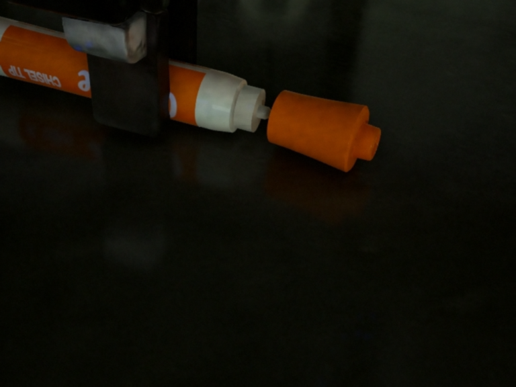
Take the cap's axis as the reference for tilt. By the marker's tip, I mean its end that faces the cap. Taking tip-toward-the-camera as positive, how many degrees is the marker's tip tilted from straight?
-8 degrees

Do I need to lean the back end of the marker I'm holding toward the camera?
No.

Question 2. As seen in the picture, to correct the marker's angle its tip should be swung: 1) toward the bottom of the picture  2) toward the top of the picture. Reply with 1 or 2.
1

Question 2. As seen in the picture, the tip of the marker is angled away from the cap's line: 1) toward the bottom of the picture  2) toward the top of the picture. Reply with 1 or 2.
2
